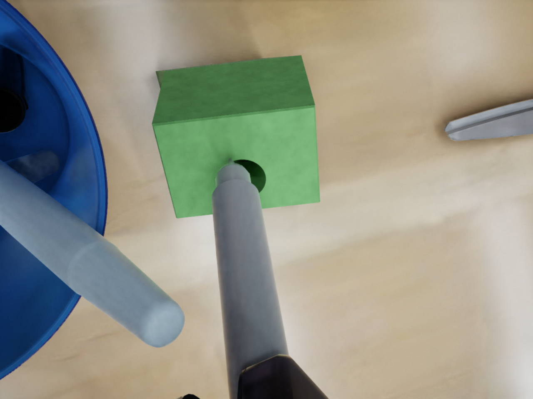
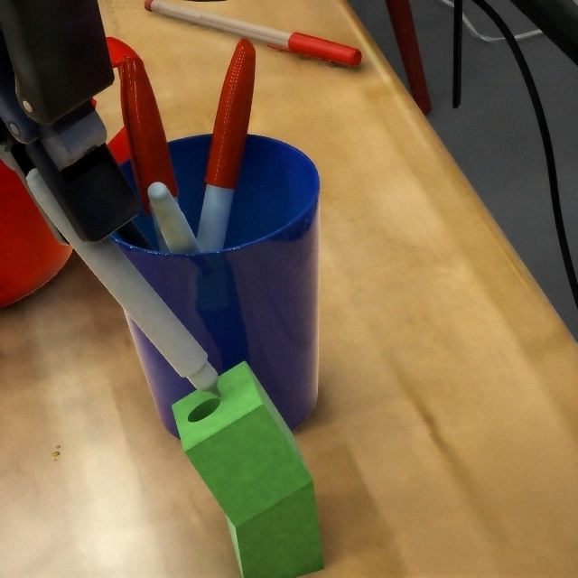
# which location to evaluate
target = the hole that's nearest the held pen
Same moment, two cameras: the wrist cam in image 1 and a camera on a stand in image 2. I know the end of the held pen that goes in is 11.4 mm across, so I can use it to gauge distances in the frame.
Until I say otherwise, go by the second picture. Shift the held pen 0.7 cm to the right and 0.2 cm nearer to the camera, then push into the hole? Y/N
No. That move goes the wrong way. Swing the held pen's back end 6° to the right and 4° further from the camera, pivoting on its leading end. Move the held pen 0.7 cm to the left and 0.2 cm nearer to the camera. Then guide it straight in.
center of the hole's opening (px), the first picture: [242, 179]
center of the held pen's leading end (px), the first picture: [230, 159]
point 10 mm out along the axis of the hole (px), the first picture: [242, 202]
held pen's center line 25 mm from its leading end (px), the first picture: [239, 226]
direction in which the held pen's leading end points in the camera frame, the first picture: [-0.13, -0.66, 0.74]
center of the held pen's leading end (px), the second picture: [220, 396]
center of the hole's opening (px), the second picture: [204, 410]
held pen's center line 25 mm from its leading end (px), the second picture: [176, 343]
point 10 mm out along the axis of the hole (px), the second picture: [188, 386]
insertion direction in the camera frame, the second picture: [0.50, 0.80, 0.34]
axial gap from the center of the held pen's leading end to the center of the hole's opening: 0.0 cm
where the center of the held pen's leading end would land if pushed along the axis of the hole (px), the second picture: [220, 397]
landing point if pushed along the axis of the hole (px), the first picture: [230, 159]
